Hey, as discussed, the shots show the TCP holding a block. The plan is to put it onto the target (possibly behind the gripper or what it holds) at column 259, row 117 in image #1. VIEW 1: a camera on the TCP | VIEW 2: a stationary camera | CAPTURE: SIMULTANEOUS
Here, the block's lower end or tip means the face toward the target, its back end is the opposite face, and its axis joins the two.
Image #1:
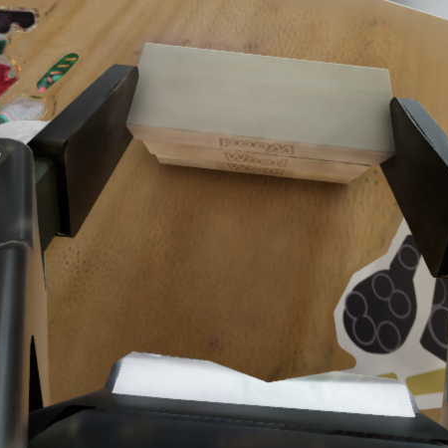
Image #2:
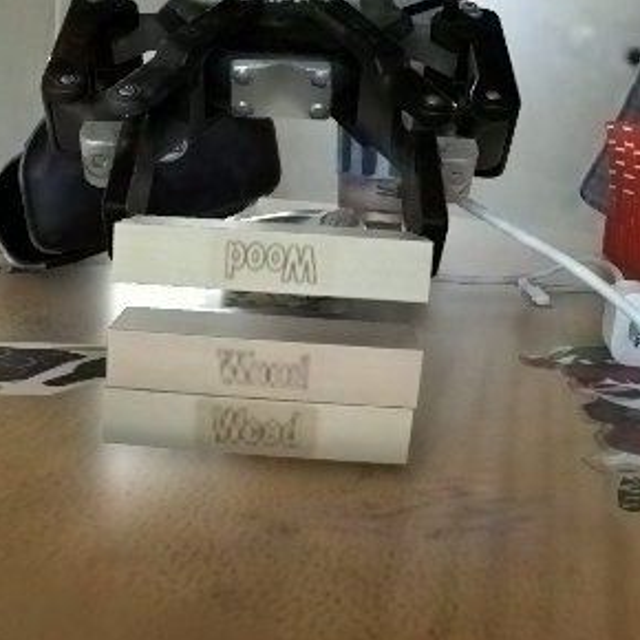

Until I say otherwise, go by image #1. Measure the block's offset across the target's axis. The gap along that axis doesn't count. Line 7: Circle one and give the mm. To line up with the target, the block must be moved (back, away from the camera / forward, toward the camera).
Back, away from the camera, 2.3 mm
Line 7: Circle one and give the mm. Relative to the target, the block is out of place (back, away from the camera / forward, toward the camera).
Forward, toward the camera, 2.3 mm
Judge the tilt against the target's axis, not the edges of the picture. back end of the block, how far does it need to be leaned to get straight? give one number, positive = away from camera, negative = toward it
+4°
